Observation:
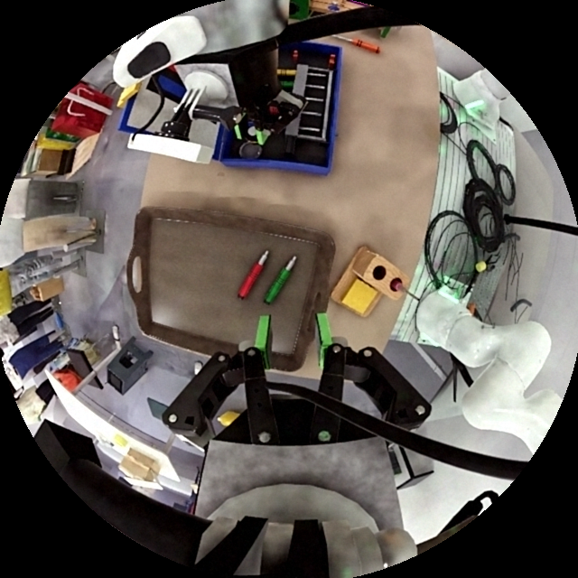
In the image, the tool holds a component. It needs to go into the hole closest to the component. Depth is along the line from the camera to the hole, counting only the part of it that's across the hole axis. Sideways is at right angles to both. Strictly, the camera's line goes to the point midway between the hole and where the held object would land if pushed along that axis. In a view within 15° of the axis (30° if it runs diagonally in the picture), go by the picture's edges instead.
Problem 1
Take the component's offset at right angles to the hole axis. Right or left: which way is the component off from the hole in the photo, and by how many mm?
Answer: Right, 18.3 mm
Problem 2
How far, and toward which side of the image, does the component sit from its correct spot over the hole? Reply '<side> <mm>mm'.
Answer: right 18.3mm
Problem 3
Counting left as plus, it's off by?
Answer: -18.3 mm
